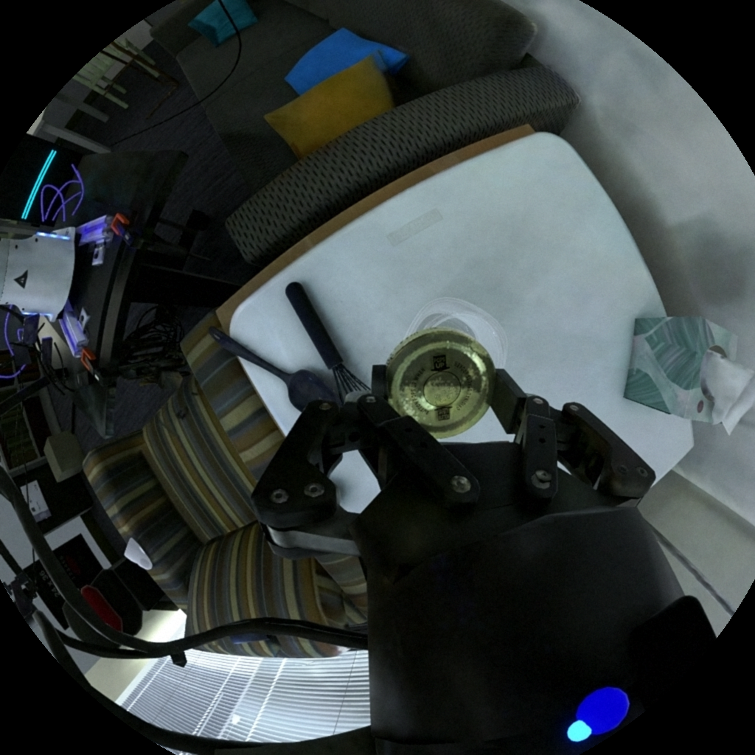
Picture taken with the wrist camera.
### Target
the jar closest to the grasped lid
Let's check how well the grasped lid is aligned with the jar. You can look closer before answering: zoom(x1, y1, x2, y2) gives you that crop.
zoom(330, 230, 590, 490)
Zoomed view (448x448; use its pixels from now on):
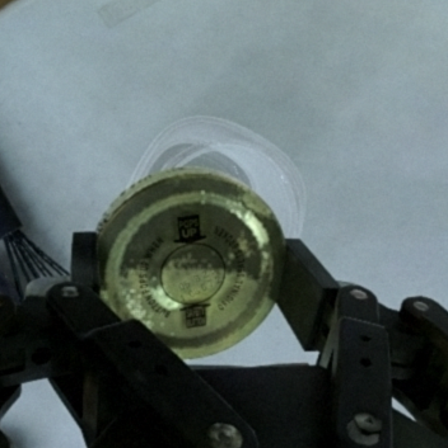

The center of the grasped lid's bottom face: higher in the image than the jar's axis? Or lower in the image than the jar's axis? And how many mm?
lower, 12.9 mm

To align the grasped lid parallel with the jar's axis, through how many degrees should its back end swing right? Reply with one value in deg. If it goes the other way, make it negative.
-8

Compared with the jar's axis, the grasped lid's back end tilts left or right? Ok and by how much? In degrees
right, 8°

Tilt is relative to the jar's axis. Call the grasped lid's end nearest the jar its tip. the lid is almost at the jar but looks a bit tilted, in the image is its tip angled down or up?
its tip is angled up.

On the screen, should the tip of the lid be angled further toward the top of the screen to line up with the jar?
No
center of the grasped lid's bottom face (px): (185, 261)
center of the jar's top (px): (228, 220)
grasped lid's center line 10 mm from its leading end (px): (192, 274)
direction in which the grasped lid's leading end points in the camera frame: [-0.01, -0.37, 0.93]

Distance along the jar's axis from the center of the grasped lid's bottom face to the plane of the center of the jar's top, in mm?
Unclear from nearly end-on: roughly 7 to 28 mm. A side view would help.
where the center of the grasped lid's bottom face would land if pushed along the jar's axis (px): (182, 253)
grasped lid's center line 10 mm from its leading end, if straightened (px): (188, 267)
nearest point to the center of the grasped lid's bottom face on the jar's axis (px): (237, 224)
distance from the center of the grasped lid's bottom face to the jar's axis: 21.4 mm
